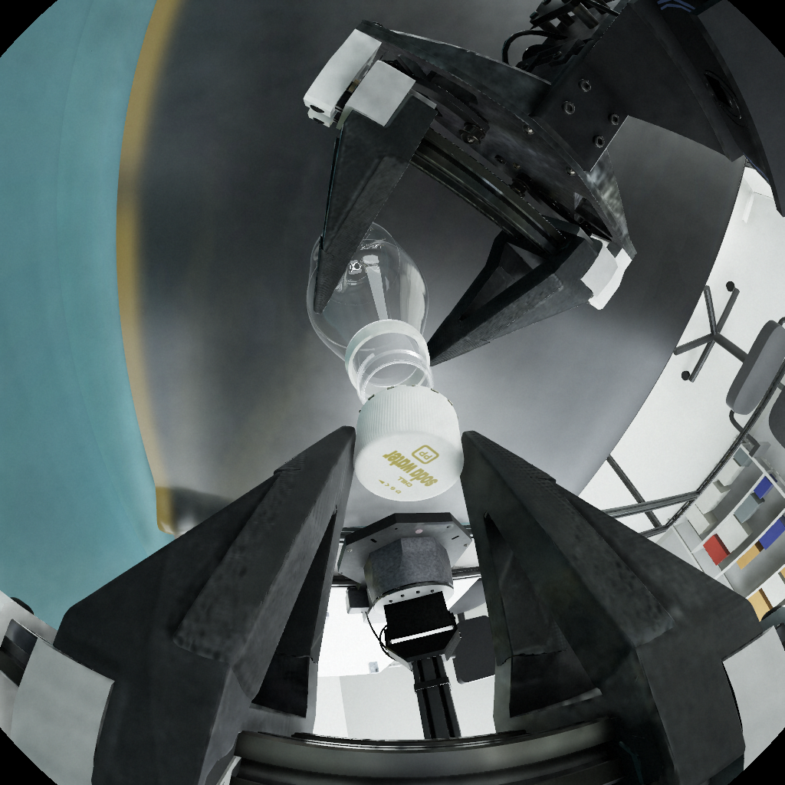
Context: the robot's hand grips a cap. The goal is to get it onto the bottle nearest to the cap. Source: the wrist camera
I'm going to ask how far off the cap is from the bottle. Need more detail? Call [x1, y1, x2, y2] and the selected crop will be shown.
[310, 320, 490, 500]
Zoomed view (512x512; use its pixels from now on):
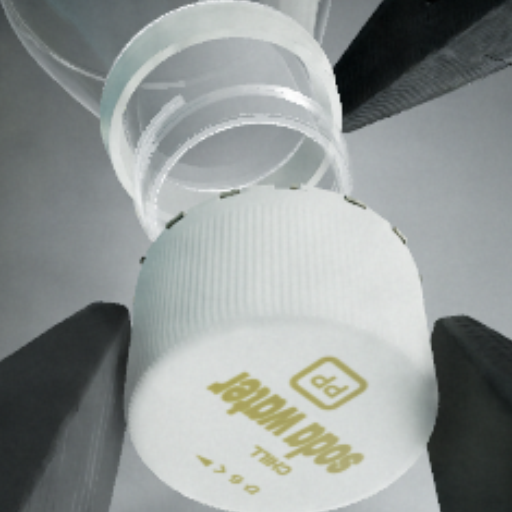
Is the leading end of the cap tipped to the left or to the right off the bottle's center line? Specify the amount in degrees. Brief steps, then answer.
Leading end at (278, 299)
10 mm back along its center line: (280, 366)
If it were straight, that would be at (298, 363)
The difference has a component of 18.7 px to the left
At about 10.13 px/mm, that's 18.7 / 10.13 = 1.8 mm
Its tail end leans asin(1.8 / 10) = 10° that way, so its leading end points to the right
=> 10° right
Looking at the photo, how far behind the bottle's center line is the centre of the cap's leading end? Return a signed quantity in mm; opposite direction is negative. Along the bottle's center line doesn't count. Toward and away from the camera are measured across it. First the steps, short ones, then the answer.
Leading end at (278, 299), bottle at (250, 205)
Gap along the axis ≈ 14.1 mm
Pushed straight on, it lands at (253, 221)
Its miss has a component of 16.4 px away from the viewer
Scale that way ≈ 6.83 px/mm
Offset = 16.4 / 6.83 = 2.4 mm
=> 2.4
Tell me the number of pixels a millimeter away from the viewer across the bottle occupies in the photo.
6.9
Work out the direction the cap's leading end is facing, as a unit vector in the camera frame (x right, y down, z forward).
[0.01, -0.60, 0.80]
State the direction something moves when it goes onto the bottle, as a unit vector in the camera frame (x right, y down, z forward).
[-0.17, -0.57, 0.80]
